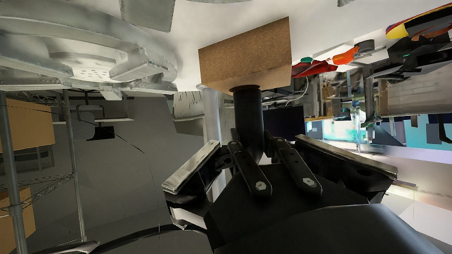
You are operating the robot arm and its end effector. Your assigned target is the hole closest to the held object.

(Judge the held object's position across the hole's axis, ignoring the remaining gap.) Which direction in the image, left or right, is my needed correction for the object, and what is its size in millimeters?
Left, 3 mm
